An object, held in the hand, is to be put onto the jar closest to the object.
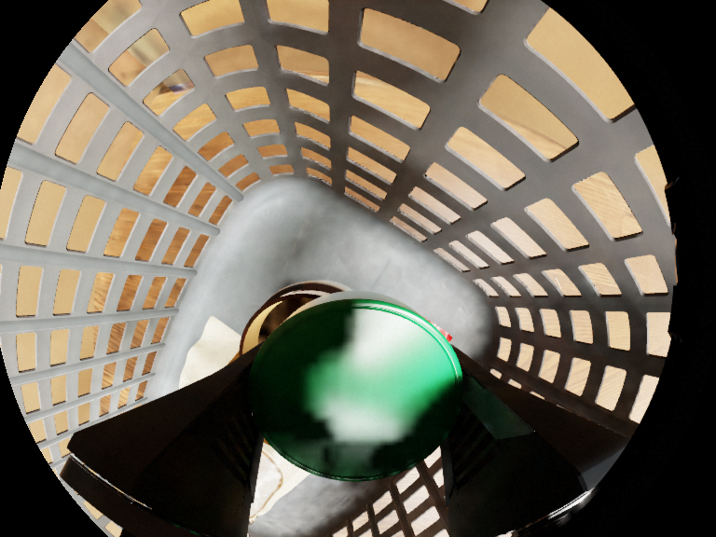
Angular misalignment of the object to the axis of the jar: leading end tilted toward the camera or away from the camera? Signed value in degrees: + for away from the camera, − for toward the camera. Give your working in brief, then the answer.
If it were straight, the object would be seen about 24° from end-on
It's seen about 26° from end-on
Its rear end leans 26 - 24 = 2° away from the camera, so its leading end points toward the camera
=> -2

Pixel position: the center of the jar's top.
[305, 365]

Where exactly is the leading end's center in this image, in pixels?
[355, 381]

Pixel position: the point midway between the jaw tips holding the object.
[355, 359]

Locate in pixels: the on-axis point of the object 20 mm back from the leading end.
[356, 409]

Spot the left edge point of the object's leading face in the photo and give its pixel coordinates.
[266, 360]

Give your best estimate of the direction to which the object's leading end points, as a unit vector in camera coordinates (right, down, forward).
[-0.03, 0.00, 1.00]

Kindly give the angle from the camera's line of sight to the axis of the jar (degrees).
23°

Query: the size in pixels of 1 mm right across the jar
2.4

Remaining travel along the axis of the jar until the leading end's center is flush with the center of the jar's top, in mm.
10.4 mm

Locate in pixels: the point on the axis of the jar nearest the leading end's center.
[300, 374]

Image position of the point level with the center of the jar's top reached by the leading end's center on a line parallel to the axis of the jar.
[354, 370]
